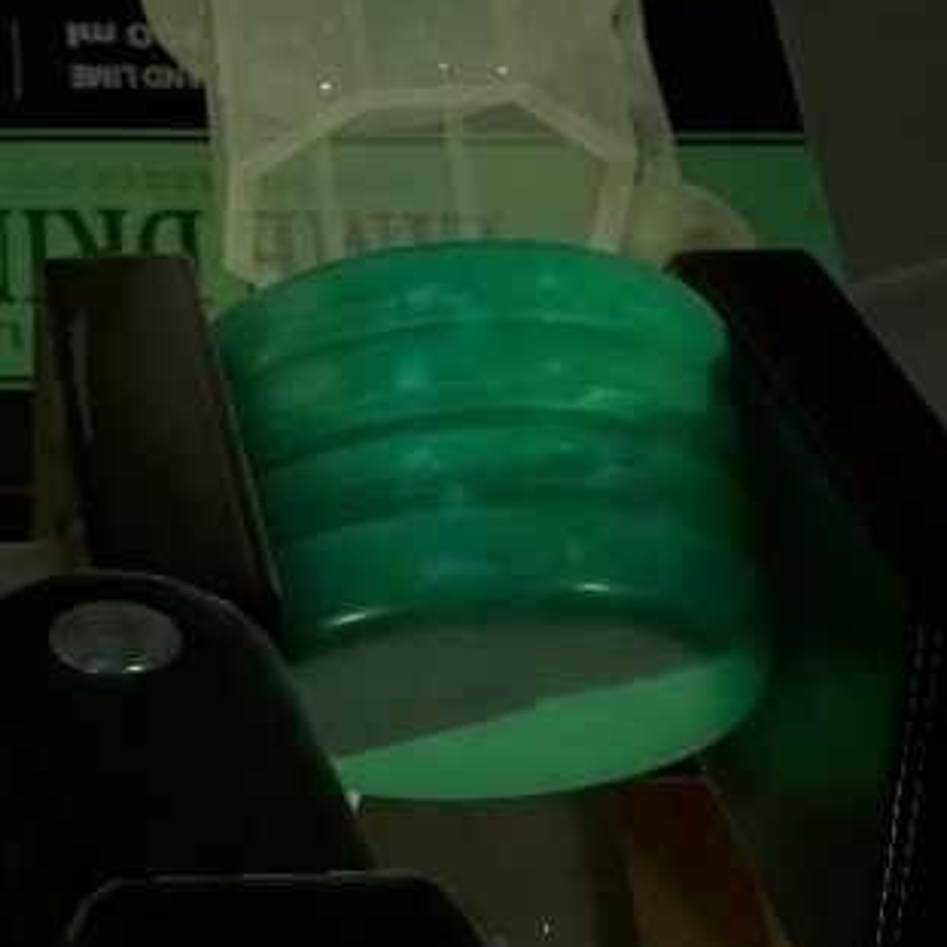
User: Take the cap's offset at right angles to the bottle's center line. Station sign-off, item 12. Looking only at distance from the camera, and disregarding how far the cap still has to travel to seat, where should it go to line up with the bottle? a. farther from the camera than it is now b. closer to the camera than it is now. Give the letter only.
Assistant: b
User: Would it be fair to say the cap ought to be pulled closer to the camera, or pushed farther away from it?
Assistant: pulled
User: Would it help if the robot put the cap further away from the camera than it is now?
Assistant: No
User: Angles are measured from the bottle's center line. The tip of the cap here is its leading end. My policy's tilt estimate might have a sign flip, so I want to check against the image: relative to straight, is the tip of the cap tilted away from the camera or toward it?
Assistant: The tip is tilted toward the camera.
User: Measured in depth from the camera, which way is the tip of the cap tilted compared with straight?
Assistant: Toward the camera
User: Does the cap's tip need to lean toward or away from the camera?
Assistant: It needs to lean away from the camera.
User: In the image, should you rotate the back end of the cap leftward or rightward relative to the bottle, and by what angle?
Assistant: Rightward, 2°
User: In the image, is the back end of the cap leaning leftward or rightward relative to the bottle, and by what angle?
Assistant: Leftward, 2°
